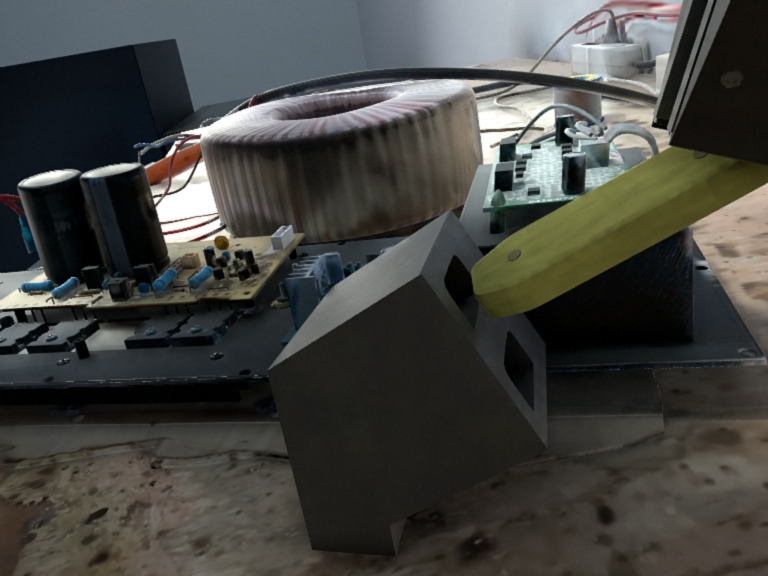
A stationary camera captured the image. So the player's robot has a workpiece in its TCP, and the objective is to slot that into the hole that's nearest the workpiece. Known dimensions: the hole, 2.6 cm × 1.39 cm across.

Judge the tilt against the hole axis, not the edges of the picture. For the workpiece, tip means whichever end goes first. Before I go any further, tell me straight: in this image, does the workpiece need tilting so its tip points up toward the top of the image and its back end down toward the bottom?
No
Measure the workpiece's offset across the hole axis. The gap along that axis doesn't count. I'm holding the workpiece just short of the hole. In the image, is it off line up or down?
down
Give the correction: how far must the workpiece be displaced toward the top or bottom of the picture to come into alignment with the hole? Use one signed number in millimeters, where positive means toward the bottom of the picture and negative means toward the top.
-3.1 mm
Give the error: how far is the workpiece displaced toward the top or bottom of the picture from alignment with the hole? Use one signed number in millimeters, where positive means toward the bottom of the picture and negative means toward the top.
+3.1 mm
